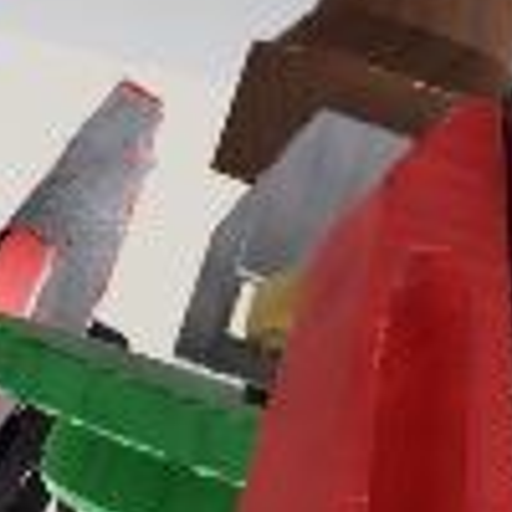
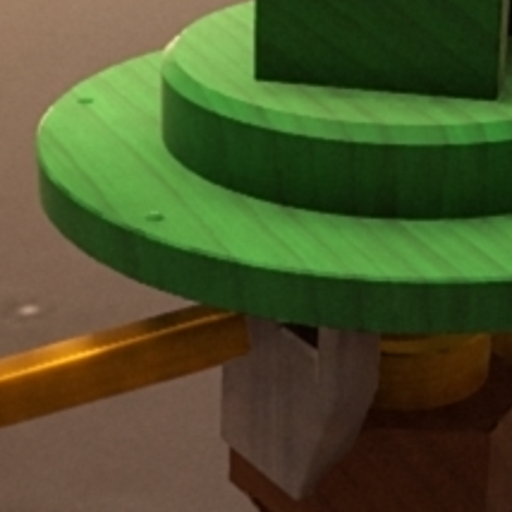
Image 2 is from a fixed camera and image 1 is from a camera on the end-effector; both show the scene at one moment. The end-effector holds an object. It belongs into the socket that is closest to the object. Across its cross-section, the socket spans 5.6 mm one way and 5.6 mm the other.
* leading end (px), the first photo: (263, 316)
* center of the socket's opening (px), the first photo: (259, 316)
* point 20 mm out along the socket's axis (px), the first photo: (258, 316)
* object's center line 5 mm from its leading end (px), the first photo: (281, 311)
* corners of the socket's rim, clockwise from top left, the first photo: (239, 274), (299, 295), (279, 358), (218, 337)
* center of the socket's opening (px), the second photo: (297, 312)
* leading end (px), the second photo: (246, 324)
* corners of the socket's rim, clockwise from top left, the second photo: (281, 272), (316, 295), (314, 353), (279, 328)
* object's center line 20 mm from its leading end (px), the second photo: (37, 383)
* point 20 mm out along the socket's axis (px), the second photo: (108, 361)
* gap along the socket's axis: 5.4 mm
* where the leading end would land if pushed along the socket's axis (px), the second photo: (295, 311)
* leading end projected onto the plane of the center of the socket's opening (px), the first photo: (263, 316)
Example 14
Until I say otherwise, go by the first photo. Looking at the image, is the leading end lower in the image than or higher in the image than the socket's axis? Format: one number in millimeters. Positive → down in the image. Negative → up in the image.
0.0
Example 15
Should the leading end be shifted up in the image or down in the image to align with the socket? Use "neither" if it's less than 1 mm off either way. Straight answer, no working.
neither
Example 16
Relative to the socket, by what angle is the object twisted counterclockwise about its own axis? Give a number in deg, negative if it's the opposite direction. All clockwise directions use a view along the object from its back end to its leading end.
4.1
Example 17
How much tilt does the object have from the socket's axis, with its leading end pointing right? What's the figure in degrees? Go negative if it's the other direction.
-17.8
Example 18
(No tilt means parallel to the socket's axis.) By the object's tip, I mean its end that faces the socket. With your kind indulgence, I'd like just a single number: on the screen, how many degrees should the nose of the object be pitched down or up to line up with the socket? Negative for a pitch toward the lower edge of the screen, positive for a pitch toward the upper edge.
+4.9°
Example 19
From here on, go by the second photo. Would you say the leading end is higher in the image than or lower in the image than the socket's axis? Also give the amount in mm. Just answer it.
higher, 0.1 mm
